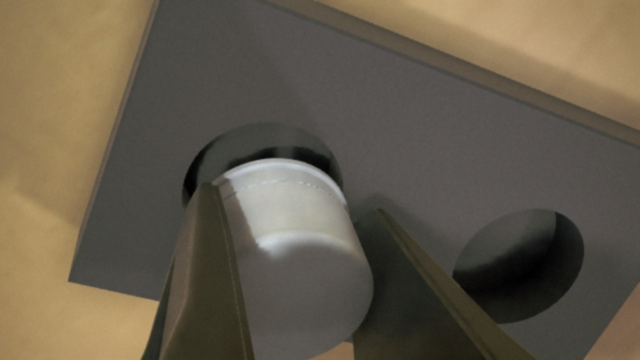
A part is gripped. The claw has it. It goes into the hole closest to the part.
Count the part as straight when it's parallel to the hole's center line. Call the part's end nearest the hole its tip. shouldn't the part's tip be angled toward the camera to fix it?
no
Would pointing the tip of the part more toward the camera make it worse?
Yes
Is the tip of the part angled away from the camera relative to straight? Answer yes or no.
no
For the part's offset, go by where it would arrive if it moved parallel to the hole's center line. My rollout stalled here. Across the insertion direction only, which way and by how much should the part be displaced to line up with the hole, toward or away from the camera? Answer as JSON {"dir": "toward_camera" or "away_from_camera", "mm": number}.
{"dir": "toward_camera", "mm": 3.4}
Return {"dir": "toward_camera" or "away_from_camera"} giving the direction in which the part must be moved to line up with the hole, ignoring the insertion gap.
{"dir": "toward_camera"}
